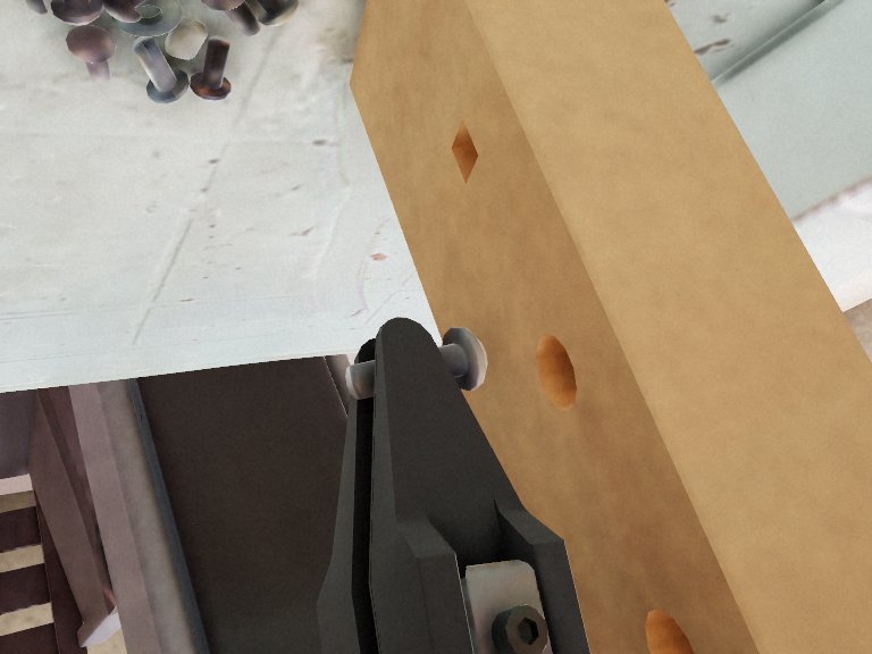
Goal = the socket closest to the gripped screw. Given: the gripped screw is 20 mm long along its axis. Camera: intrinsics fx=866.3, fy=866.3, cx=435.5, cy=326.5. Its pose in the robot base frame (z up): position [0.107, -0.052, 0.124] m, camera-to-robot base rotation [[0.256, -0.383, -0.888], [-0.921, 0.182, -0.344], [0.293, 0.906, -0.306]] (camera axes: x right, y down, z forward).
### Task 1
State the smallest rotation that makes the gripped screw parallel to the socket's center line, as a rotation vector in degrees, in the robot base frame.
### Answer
[-4, 0, 12]
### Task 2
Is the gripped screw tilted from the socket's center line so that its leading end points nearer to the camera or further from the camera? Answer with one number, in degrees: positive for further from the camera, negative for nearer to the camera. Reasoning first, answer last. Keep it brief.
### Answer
Leading end at (474, 356)
10 mm back along its center line: (417, 368)
If it were straight, that would be at (411, 369)
The difference has a component of 5.0 px nearer to the camera
At about 2.2 px/mm, that's 5.0 / 2.2 = 2.3 mm
Its back end leans asin(2.3 / 10) = 13° that way, so its leading end points further from the camera
=> 13
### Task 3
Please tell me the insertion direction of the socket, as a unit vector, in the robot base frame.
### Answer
[0.00, -1.00, 0.00]
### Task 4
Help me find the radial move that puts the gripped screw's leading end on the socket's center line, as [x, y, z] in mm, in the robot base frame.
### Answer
[-1.6, 0.0, 4.8]
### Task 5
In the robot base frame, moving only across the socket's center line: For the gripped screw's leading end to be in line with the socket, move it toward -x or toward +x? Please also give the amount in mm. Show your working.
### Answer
Move toward the bottom of the picture ≈ 5.0 mm, along [-0.26, 0.00, 0.96]
Move further from the camera ≈ 0.2 mm, along [-0.96, 0.00, -0.26]
x: 5.0 × -0.26 + 0.2 × -0.96 = -1.5 mm
=> 1.5 mm -x
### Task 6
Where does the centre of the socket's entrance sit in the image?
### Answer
(555, 372)
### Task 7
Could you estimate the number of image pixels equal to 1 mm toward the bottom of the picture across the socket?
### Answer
6.6
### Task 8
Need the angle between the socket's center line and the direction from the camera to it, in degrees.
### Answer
63
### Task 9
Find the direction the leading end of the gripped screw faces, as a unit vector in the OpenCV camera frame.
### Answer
[0.82, -0.16, 0.55]
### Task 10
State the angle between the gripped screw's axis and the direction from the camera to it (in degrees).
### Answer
55
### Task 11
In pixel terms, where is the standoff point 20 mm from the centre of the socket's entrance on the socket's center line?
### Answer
(434, 400)
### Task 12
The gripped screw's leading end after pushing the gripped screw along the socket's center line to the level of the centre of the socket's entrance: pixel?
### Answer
(548, 340)
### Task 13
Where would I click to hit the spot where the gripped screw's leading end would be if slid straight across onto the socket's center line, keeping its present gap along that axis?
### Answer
(481, 389)
